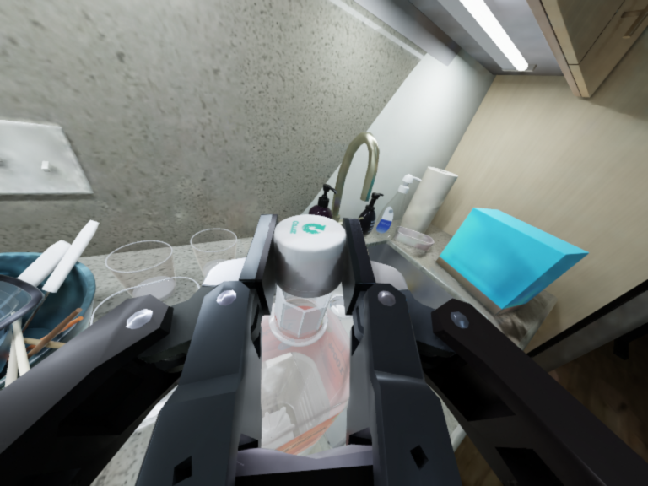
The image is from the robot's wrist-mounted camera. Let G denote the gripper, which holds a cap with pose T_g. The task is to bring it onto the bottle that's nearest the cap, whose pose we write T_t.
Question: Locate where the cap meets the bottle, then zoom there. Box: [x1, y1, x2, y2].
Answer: [260, 220, 380, 340]
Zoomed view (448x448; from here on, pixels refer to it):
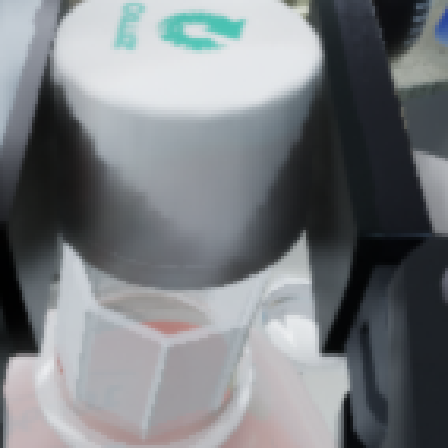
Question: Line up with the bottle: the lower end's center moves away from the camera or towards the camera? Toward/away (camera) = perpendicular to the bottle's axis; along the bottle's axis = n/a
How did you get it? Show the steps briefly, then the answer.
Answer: Lower end at x=183, y=192, bottle at x=171, y=256
Gap along the axis ≈ 8.5 mm
Pushed straight on, it lands at x=173, y=237
Its miss has a component of 18.5 px away from the camera
Scale that way ≈ 5.67 px/mm
Offset = 18.5 / 5.67 = 3.3 mm
So: Towards
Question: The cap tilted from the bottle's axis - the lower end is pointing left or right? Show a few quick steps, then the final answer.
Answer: Lower end at x=183, y=192
20 mm back along its center line: x=189, y=60
If it were straight, that would be at x=213, y=63
The difference has a component of 23.8 px left
At about 8.88 px/mm, that's 23.8 / 8.88 = 2.7 mm
Its upper end leans asin(2.7 / 20) = 8° that way, so its lower end points right
So: Right
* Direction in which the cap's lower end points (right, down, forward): [-0.08, 0.83, 0.56]
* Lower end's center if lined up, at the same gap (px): x=182, y=210
